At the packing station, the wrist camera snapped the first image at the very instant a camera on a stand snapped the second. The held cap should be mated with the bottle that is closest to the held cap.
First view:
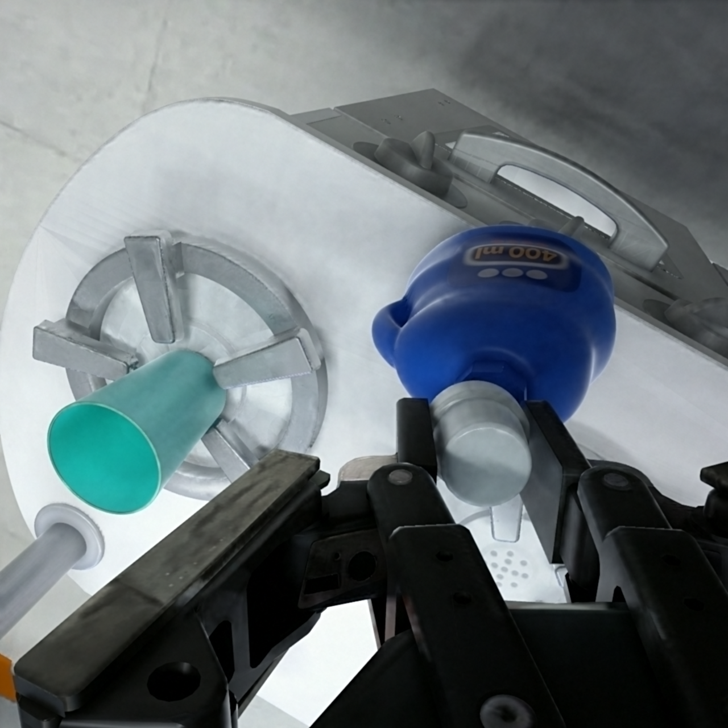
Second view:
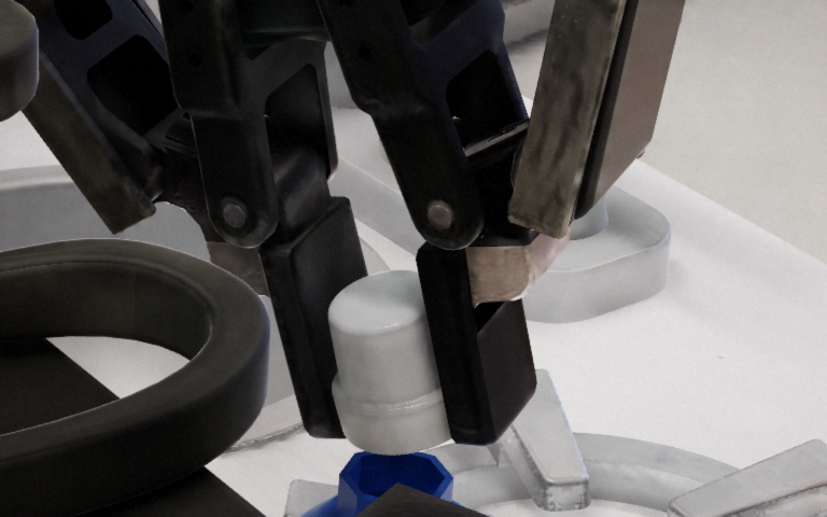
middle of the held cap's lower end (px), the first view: x=473, y=429
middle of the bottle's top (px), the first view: x=487, y=405
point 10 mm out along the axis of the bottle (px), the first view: x=483, y=422
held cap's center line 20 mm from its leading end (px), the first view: x=483, y=460
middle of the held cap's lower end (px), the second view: x=413, y=413
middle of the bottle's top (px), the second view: x=396, y=475
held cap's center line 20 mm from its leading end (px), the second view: x=387, y=316
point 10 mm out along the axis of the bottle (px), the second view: x=399, y=426
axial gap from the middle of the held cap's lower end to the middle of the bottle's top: 12.9 mm
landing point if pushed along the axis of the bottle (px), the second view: x=409, y=476
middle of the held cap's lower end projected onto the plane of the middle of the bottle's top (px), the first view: x=479, y=406
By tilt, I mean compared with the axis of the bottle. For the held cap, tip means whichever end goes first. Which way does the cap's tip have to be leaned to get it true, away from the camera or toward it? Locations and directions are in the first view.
Toward
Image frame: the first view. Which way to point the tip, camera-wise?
Toward the camera.
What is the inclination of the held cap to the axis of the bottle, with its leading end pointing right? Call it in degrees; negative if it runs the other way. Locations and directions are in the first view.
-11
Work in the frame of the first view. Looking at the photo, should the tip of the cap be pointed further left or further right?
It should be pointed further right.
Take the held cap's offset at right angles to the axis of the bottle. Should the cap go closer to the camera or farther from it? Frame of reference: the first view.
Closer
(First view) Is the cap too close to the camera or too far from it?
Too far
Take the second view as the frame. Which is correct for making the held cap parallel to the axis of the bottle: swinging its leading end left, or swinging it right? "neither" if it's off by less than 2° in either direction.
left
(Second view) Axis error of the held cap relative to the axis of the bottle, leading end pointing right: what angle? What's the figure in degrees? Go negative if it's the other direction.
16
